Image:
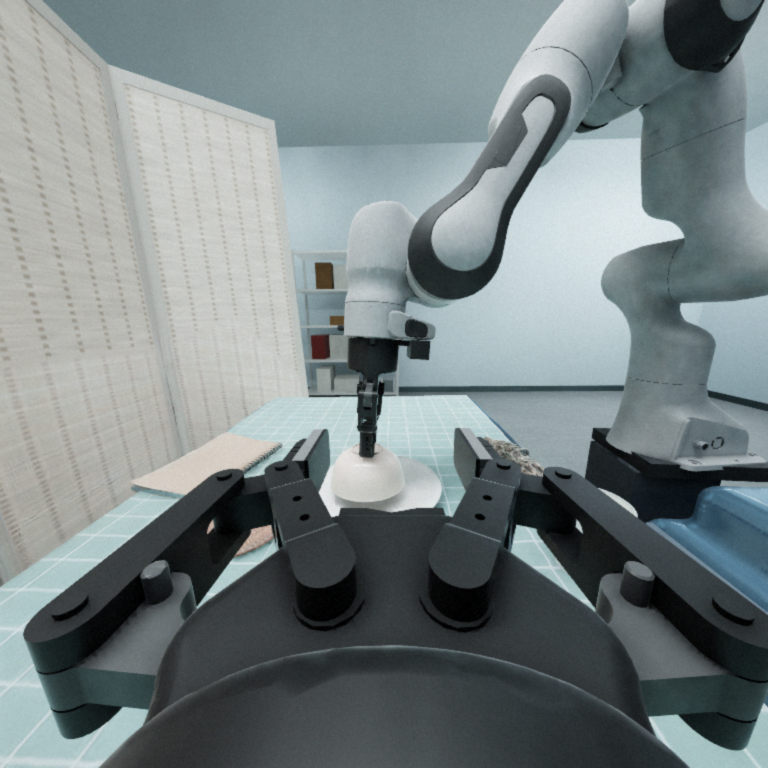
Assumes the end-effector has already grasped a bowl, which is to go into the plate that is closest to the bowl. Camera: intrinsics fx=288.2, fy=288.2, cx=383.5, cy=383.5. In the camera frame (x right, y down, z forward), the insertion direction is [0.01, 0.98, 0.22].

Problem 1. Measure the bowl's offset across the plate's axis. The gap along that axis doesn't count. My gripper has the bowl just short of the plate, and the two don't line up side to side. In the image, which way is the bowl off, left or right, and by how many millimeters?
Left, 16.5 mm
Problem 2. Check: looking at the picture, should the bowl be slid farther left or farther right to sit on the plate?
Farther right
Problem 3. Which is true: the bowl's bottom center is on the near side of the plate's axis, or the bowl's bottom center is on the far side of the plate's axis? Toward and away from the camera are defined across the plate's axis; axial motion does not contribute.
Near side
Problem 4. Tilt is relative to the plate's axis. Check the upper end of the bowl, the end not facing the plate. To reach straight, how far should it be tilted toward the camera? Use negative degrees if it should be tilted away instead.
5°
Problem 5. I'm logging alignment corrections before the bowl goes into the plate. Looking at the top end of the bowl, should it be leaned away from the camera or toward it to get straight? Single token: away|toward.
toward
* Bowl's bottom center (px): [367, 482]
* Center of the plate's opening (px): [378, 483]
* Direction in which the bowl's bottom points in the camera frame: [0.01, 0.99, 0.14]
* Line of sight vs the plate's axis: 58 degrees
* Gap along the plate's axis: 9.9 mm
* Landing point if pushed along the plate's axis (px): [367, 487]
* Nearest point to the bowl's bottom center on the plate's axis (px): [377, 478]
